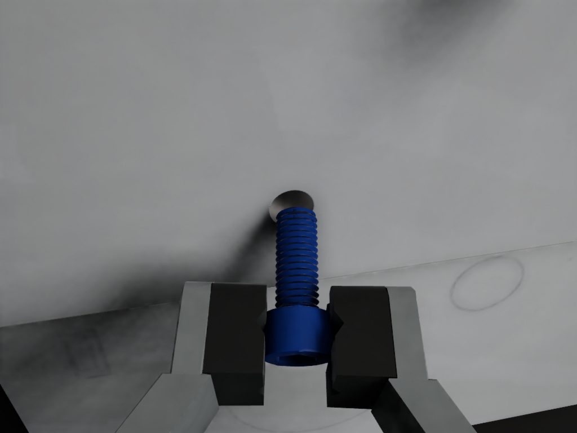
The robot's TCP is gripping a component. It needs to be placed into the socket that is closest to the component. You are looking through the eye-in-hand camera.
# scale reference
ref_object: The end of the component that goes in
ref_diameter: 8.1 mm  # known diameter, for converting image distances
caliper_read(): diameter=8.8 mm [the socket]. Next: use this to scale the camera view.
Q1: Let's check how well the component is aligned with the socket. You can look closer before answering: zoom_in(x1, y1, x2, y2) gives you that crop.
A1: zoom_in(160, 130, 400, 370)
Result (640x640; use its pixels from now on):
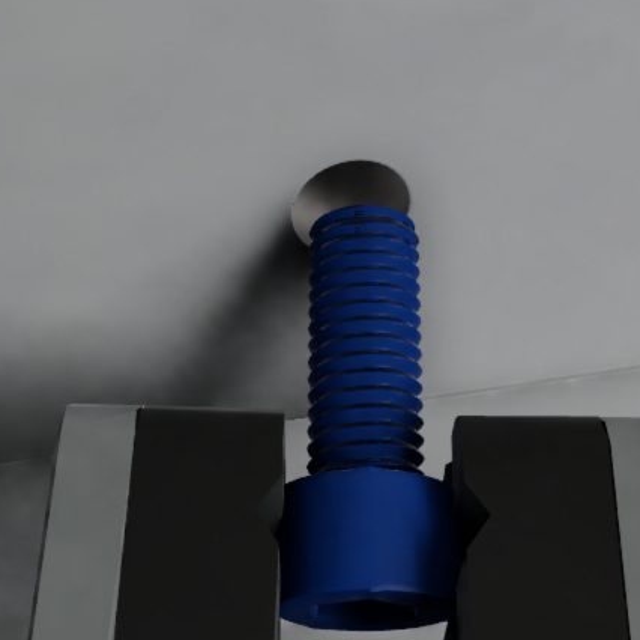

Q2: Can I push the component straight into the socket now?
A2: Not yet. Tilt the component's back end 16 degrees to the right and 21 degrees nearer to the camera, pivoting on its leading end. Then guide it straight in.

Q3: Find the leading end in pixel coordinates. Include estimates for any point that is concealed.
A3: [364, 230]

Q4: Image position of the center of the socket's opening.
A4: [351, 210]

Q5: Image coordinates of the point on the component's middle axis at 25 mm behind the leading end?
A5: [366, 563]

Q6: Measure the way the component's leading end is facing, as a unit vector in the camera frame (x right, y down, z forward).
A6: [0.00, -0.89, 0.45]

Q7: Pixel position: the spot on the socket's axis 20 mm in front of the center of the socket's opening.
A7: [412, 395]

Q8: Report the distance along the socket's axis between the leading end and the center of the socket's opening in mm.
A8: 2.9 mm

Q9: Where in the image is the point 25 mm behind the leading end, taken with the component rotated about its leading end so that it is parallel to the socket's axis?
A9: [448, 482]

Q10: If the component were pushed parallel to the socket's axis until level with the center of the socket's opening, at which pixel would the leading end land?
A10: [356, 206]
